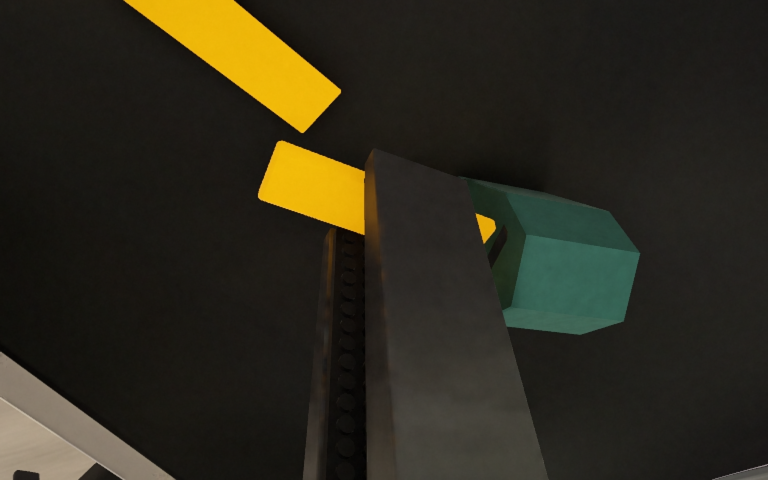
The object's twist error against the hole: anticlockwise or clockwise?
The twist error is clockwise.
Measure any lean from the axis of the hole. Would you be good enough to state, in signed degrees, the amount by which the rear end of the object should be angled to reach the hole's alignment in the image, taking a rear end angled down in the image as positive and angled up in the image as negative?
+10°
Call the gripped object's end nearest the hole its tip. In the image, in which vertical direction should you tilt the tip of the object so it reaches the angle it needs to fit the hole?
Up
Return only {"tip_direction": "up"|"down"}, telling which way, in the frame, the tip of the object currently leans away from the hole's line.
{"tip_direction": "down"}
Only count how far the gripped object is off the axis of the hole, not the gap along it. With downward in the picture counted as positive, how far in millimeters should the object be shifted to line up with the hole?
+2.2 mm
